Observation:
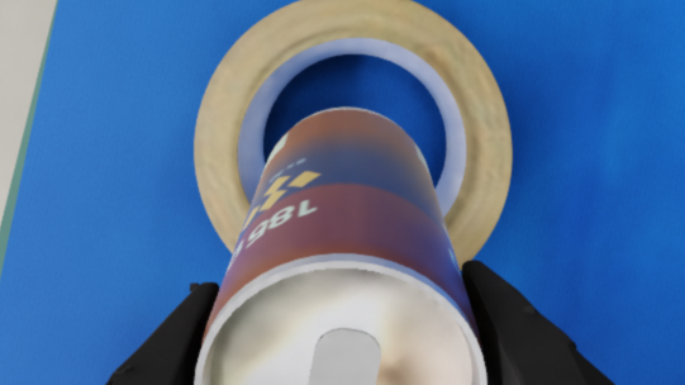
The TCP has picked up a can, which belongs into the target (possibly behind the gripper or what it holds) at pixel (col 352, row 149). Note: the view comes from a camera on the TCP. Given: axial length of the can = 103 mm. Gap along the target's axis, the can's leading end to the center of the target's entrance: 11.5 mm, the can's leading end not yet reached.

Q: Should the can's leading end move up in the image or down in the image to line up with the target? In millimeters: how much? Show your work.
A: Leading end at (347, 183), target at (352, 149)
Gap along the axis ≈ 11.5 mm
Pushed straight in, it lands at (348, 180)
Its miss has a component of 30.5 px down in the image
Scale that way ≈ 2.98 px/mm
Offset = 30.5 / 2.98 = 10.2 mm
Final answer: Up, 10.2 mm
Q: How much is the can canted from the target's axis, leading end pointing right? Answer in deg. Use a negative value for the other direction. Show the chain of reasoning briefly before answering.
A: Leading end at (347, 183)
50 mm back along its center line: (345, 255)
If it were straight, that would be at (342, 200)
The difference has a component of 3.1 px right
At about 4.04 px/mm, that's 3.1 / 4.04 = 0.8 mm
Its back end leans asin(0.8 / 50) = 1° that way, so its leading end points left
Final answer: -1
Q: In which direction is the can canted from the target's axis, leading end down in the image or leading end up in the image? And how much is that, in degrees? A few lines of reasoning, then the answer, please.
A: Leading end at (347, 183)
50 mm back along its center line: (345, 255)
If it were straight, that would be at (342, 200)
The difference has a component of 55.6 px down in the image
At about 4.05 px/mm, that's 55.6 / 4.05 = 13.7 mm
Its back end leans asin(13.7 / 50) = 16° that way, so its leading end points up in the image
Final answer: Up, 16 degrees
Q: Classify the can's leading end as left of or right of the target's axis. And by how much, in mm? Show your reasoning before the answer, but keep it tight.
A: Leading end at (347, 183), target at (352, 149)
Gap along the axis ≈ 11.5 mm
Pushed straight in, it lands at (348, 180)
Its miss has a component of 3.9 px left
Scale that way ≈ 2.98 px/mm
Offset = 3.9 / 2.98 = 1.3 mm
Final answer: Left, 1.3 mm
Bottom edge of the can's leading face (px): (347, 255)
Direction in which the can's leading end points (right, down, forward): [-0.03, -0.26, 0.97]
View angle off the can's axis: 21 degrees
